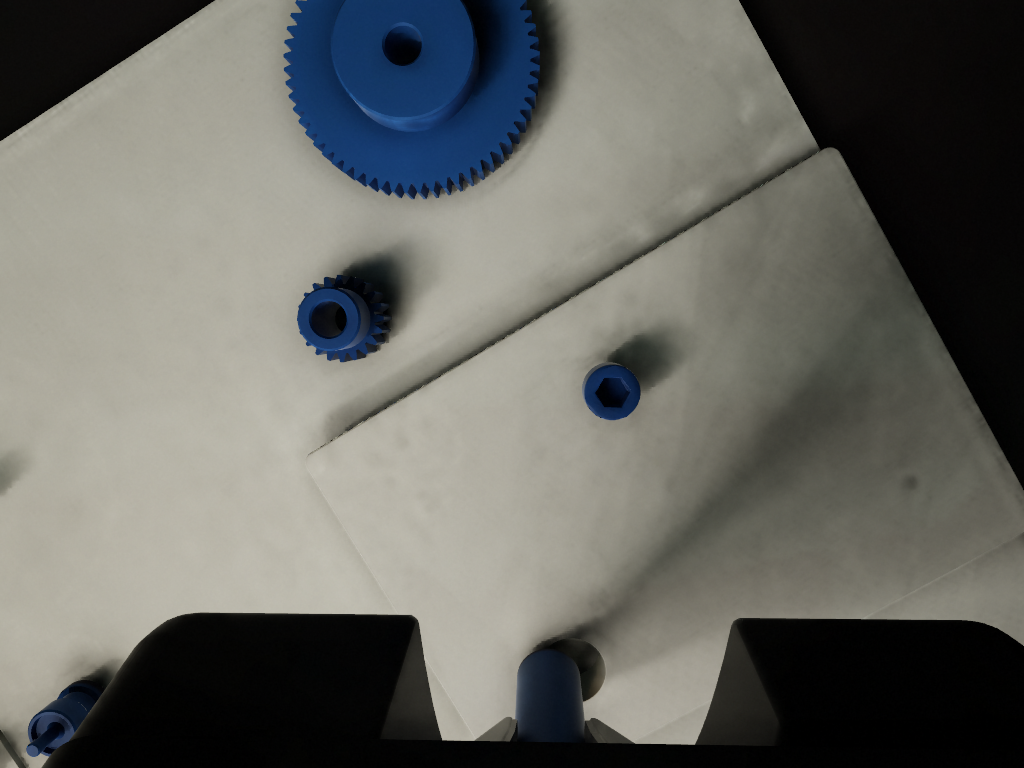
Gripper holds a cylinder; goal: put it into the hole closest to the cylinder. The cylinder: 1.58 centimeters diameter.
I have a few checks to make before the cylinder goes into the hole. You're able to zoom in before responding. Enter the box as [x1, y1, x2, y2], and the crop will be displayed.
[460, 558, 670, 768]
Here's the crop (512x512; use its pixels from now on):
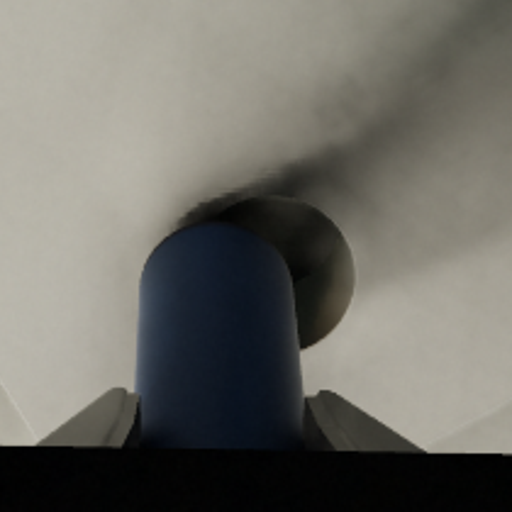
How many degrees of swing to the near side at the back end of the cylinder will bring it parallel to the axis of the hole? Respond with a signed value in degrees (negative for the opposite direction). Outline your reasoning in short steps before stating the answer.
If it were straight, the cylinder would be seen about 28° from end-on
It's seen about 32° from end-on
Its back end leans 32 - 28 = 4° to the far side, so its leading end points to the near side
Final answer: 4
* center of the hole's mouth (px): (272, 276)
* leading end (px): (215, 289)
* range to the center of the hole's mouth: 19.5 cm
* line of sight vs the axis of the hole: 28°
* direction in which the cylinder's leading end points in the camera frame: [0.04, -0.16, 0.99]
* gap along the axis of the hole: 2.4 mm
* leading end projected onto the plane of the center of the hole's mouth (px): (215, 277)
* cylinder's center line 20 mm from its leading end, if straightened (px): (220, 399)
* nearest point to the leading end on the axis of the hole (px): (273, 287)
